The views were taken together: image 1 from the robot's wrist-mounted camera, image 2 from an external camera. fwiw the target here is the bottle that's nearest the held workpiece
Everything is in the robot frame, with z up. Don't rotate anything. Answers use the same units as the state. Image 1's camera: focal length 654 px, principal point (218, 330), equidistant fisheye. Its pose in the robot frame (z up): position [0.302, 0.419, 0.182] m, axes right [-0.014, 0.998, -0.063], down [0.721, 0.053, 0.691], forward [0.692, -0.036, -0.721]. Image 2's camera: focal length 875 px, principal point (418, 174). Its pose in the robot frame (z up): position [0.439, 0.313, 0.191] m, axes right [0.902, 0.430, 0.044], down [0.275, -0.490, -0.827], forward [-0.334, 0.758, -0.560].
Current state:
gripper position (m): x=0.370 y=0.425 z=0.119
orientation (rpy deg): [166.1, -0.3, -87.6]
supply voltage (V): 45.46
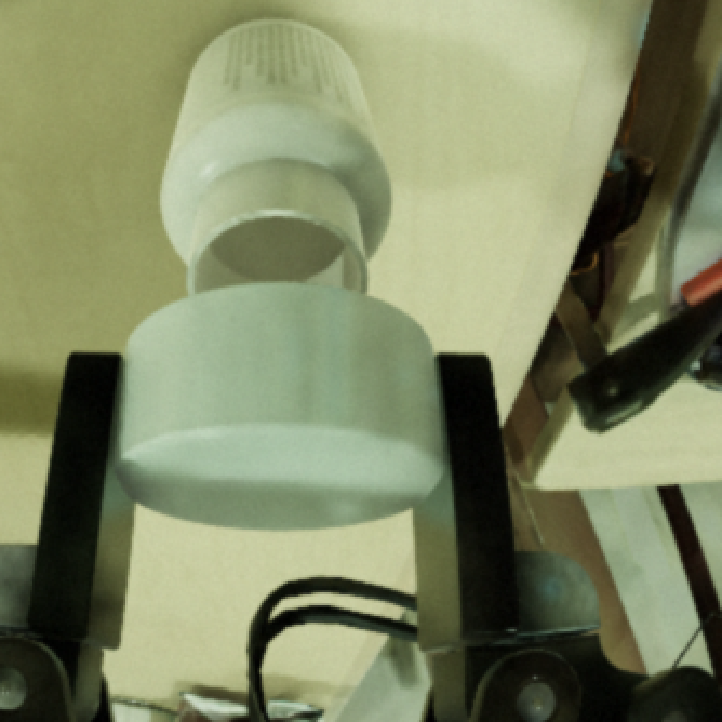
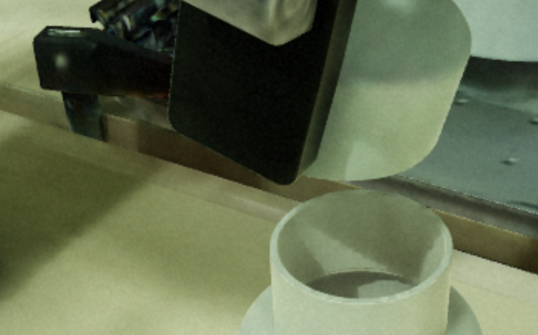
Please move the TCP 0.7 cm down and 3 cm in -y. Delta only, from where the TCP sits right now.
x=0.000 y=-0.030 z=-0.007
